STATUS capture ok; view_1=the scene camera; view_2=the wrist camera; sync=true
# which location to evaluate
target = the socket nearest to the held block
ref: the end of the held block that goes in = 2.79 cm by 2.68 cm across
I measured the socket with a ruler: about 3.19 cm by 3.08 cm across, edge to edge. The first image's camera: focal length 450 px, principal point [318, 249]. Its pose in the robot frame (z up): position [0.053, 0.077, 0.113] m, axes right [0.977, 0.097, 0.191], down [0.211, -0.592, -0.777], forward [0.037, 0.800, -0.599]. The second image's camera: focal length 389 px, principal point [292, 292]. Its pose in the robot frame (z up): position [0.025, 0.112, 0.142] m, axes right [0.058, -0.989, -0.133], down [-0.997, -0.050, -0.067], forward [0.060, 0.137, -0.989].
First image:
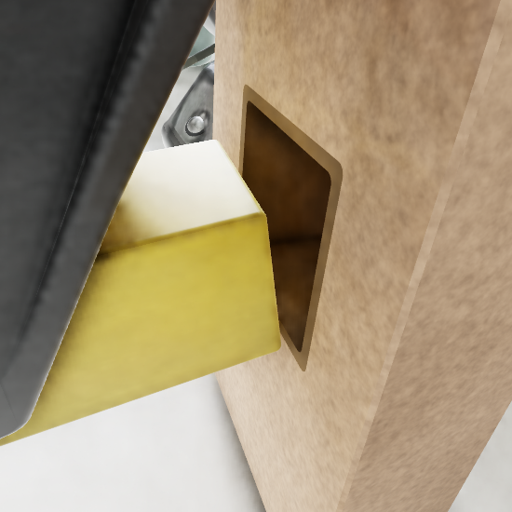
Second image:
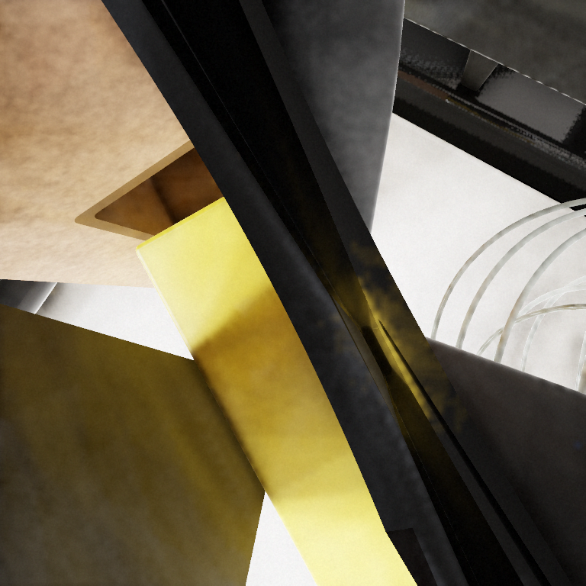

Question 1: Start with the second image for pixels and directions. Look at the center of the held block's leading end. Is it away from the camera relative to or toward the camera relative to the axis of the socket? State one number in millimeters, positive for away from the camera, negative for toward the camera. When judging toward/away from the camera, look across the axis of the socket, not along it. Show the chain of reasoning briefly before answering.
The second image: leading end at [221, 213], socket at [211, 191]
The first image: leading end at [250, 240], socket at [272, 221]
Let g be the gap along the axis, d the offset away from the second image's camera, and s the offset to the right in the second image
s ≈ -0.4 mm
In the second image it looks 4.7 mm out along the axis: 0.91 g + 0.42 d = 4.7
In the first image it looks 2.9 mm across the axis (down is positive): 0.69 d + 0.72 s = 2.9
Solving: g = 3.0 mm, d = 4.6 mm
Answer: 4.6

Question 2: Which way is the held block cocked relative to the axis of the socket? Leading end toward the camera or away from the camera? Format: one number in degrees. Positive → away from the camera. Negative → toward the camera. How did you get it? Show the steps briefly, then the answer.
If it were straight, the held block would be seen about 68° from end-on
It's seen about 80° from end-on
Its back end leans 80 - 68 = 12° away from the camera, so its leading end points toward the camera
Answer: -12

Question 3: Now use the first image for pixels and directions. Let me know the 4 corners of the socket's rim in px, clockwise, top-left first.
[247, 98], [332, 176], [300, 355], [237, 247]

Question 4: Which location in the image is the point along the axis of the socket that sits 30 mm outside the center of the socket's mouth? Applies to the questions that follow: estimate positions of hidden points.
[65, 243]

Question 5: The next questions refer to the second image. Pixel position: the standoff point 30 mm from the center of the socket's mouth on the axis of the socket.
[283, 329]

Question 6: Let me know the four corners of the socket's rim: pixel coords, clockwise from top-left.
[90, 217], [256, 105], [299, 172], [184, 244]

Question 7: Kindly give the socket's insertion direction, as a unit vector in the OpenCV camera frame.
[-0.46, -0.88, 0.12]

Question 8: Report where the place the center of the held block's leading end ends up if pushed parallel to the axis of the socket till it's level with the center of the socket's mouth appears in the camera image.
[214, 201]

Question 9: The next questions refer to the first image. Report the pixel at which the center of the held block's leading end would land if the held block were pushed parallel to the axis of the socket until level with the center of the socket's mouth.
[267, 238]
